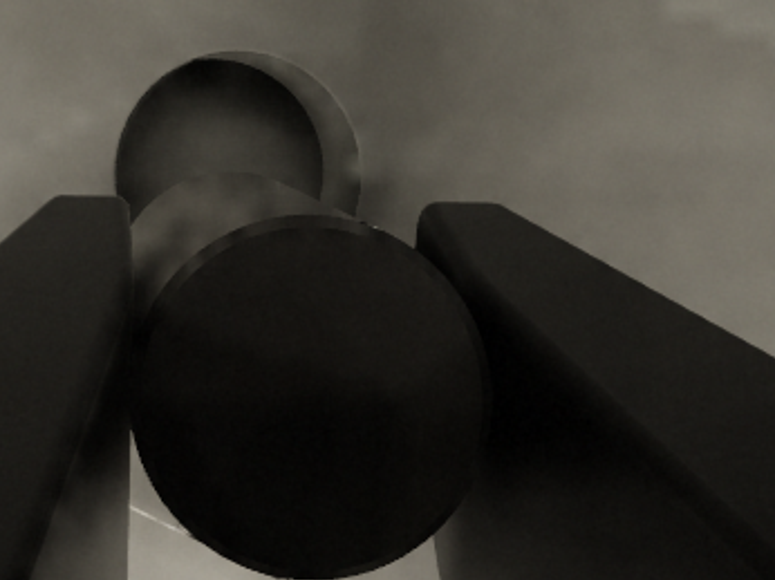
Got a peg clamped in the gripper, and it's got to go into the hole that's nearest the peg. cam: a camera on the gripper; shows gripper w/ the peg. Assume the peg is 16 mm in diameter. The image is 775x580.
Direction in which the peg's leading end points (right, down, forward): [0.04, 0.07, 1.00]
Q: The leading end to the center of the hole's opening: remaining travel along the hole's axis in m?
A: Can't tell exactly when looking along the axis: roughly 0.0000 to 0.0110 m. A look from the side would settle it.
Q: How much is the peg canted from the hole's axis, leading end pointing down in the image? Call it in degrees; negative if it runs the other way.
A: -1
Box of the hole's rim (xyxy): [117, 52, 359, 297]
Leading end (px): [230, 289]
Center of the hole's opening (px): [238, 174]
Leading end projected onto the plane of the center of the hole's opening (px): [228, 287]
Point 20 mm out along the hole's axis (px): [286, 182]
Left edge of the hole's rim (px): [115, 174]
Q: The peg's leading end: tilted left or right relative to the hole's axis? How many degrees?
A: Right, 4°
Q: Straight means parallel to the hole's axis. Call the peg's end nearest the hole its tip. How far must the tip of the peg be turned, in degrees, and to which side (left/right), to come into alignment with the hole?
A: 4 degrees, left
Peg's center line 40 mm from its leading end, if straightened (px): [345, 354]
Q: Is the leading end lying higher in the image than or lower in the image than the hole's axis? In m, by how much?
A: Lower, 0.0078 m
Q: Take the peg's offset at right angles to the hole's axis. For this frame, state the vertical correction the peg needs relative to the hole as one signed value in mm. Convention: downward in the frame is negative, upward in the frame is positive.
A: +7.8 mm
